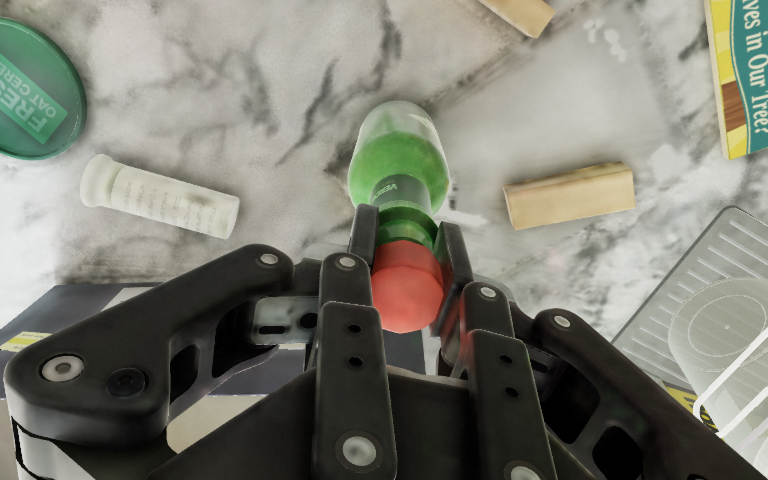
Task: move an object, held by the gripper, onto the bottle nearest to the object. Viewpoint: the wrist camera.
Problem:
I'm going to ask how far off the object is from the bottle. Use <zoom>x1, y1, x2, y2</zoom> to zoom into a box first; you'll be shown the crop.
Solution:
<zoom>340, 200, 460, 320</zoom>
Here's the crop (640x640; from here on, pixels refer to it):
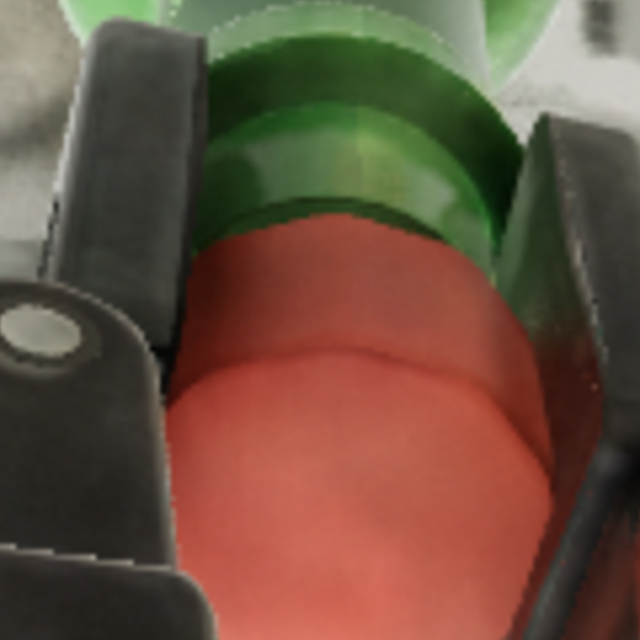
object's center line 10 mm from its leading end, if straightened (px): (329, 485)
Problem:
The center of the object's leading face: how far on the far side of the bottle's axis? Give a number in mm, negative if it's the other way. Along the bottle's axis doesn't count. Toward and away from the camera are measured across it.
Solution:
0.4
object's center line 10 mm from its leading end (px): (333, 491)
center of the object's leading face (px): (328, 395)
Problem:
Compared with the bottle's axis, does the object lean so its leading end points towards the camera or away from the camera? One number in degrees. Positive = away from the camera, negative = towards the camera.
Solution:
-2
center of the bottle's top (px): (325, 353)
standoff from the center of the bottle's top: 4.3 mm
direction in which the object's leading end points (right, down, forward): [0.01, -0.45, 0.89]
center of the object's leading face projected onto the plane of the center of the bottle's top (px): (328, 360)
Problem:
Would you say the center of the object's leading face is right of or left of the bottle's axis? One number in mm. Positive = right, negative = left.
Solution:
0.2
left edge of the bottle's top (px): (149, 355)
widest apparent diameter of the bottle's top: 346 px
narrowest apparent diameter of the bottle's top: 304 px
